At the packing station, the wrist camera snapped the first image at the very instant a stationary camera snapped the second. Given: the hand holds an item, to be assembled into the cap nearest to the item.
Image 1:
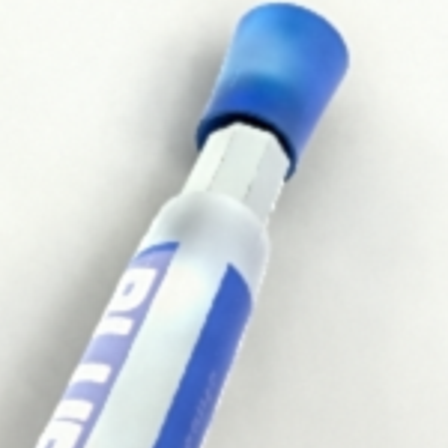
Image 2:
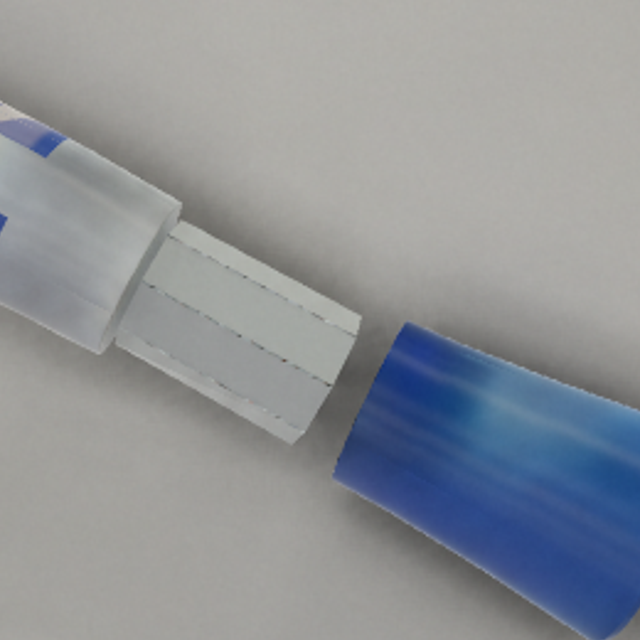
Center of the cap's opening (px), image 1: x=245, y=149
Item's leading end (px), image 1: x=246, y=161
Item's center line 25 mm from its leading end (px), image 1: x=199, y=267
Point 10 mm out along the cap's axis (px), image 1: x=224, y=197
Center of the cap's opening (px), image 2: x=370, y=399
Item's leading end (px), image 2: x=326, y=380
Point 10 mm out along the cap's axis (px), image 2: x=268, y=348
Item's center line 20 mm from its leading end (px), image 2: x=129, y=272
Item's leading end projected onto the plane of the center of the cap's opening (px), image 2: x=368, y=401
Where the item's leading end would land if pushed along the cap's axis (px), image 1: x=254, y=143
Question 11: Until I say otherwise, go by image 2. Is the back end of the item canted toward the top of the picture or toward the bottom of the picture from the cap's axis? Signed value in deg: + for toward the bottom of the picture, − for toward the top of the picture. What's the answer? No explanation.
-2
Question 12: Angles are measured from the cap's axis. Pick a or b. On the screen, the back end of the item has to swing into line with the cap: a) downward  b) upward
a
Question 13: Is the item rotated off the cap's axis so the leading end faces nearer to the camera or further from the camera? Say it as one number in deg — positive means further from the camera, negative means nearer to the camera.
11
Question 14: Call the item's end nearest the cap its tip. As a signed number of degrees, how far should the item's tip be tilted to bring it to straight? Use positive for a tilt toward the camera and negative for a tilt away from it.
+11°
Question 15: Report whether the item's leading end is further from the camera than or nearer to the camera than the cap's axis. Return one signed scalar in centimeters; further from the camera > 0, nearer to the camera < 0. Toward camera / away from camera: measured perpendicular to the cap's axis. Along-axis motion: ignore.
-0.22
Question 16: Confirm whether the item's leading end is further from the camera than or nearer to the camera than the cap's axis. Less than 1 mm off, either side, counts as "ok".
Nearer
